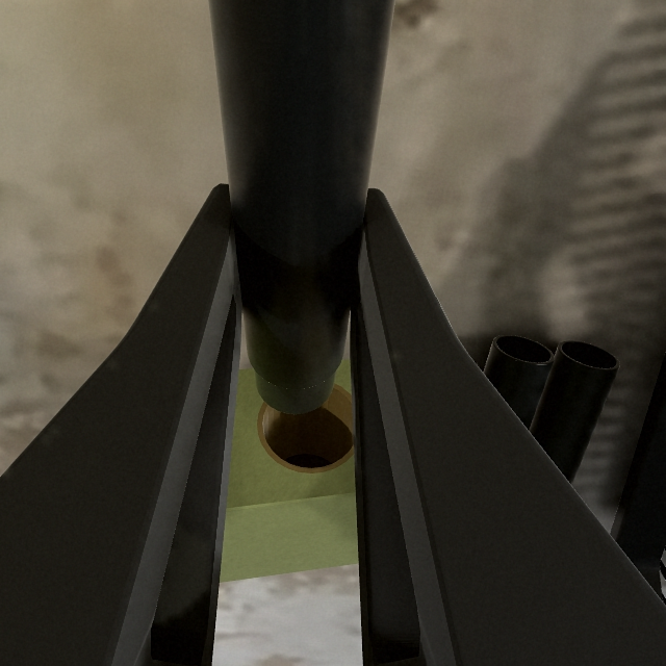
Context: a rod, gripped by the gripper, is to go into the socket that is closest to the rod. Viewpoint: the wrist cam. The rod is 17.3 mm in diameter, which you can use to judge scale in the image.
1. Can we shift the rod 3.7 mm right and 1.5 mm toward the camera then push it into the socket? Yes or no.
No. Tilt the rod's back end 4° away from the camera, pivoting on its leading end. Then make that move, and slide it straight in.
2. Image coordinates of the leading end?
(295, 378)
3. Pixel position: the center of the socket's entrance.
(310, 423)
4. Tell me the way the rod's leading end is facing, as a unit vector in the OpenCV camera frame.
[-0.06, 0.52, 0.85]
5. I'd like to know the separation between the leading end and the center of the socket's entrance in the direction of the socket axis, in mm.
15.4
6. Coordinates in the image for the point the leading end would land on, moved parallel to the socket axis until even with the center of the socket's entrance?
(293, 416)
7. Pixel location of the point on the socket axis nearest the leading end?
(313, 386)
